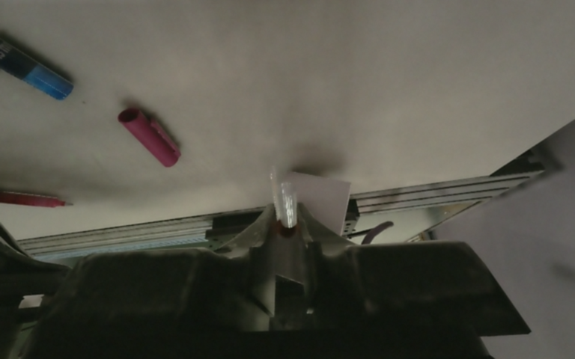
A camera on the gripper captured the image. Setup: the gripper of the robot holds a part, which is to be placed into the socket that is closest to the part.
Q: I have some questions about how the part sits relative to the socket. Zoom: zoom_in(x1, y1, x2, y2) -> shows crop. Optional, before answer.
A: zoom_in(230, 160, 330, 260)
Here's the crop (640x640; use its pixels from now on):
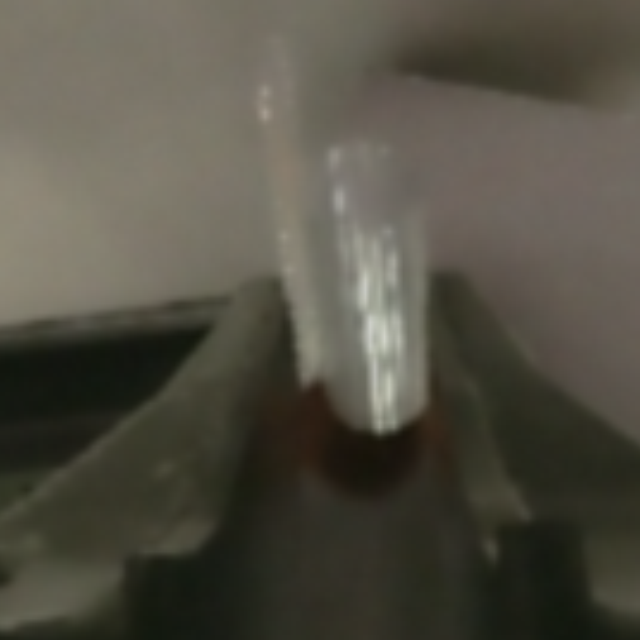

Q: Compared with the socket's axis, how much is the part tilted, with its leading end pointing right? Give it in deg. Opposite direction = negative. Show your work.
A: Leading end at (365, 383)
50 mm back along its center line: (335, 79)
If it were straight, that would be at (230, 220)
The difference has a component of 92.6 px right
At about 11.37 px/mm, that's 92.6 / 11.37 = 8.1 mm
Its back end leans asin(8.1 / 50) = 9° that way, so its leading end points left
Final answer: -9

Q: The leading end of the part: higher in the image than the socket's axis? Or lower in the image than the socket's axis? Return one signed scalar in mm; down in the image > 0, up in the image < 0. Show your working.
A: Leading end at (365, 383), socket at (352, 432)
Gap along the axis ≈ 8.0 mm
Pushed straight in, it lands at (380, 400)
Its miss has a component of 30.2 px up in the image
Scale that way ≈ 8.16 px/mm
Offset = 30.2 / 8.16 = 3.7 mm
Final answer: -3.7

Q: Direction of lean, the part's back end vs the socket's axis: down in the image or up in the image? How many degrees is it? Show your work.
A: Leading end at (365, 383)
50 mm back along its center line: (335, 79)
If it were straight, that would be at (230, 220)
The difference has a component of 144.9 px up in the image
At about 10.55 px/mm, that's 144.9 / 10.55 = 13.7 mm
Its back end leans asin(13.7 / 50) = 16° that way, so its leading end points down in the image
Final answer: Up, 16°

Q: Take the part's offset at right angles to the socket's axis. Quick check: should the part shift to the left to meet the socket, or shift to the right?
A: It should shift to the left.

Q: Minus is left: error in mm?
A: 3.5 mm

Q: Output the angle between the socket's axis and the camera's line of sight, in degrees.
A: 19°

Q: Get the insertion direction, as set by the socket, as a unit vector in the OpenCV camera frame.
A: [0.22, 0.45, 0.87]

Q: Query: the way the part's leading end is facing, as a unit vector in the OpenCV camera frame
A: [0.05, 0.68, 0.73]
